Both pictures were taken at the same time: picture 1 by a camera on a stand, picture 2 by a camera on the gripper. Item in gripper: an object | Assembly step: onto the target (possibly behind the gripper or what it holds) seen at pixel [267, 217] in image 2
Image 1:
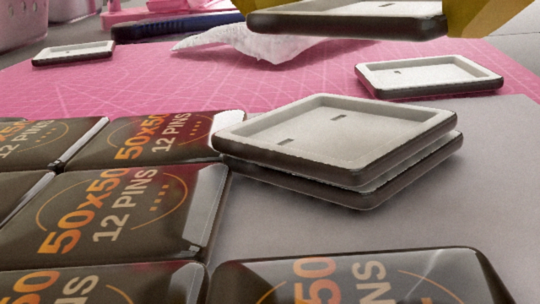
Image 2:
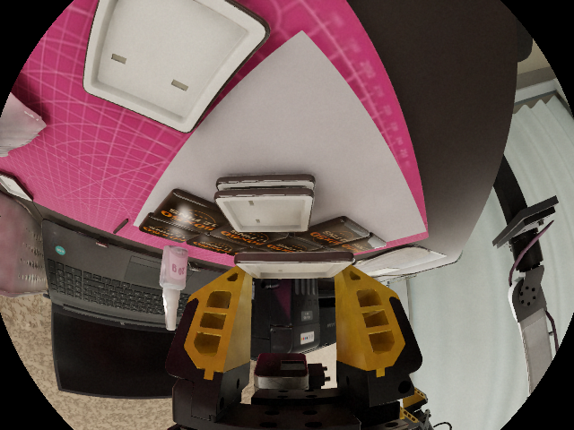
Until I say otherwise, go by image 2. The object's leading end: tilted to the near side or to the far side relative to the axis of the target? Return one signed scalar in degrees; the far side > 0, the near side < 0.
0
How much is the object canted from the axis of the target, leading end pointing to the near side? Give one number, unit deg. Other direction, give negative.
0
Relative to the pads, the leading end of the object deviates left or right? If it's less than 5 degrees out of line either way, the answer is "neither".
neither
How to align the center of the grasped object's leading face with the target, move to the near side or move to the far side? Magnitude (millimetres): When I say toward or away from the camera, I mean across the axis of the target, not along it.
far side, 4.7 mm
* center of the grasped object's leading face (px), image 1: [386, 25]
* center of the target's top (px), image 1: [333, 122]
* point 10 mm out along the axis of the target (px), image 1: [331, 86]
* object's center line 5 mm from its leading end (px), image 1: [386, 4]
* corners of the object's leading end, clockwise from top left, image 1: [251, 38], [361, 10], [521, 12], [426, 50]
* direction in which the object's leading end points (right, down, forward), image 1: [0.09, 0.93, 0.35]
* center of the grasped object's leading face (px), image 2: [293, 260]
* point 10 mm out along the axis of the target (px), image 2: [266, 234]
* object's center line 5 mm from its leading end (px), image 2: [293, 270]
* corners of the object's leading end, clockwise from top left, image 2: [237, 248], [350, 247], [330, 267], [255, 268]
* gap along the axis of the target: 26.0 mm
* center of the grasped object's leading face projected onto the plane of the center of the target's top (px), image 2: [292, 214]
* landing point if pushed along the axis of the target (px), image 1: [387, 126]
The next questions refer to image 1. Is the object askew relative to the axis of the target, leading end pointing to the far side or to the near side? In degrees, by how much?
0 degrees
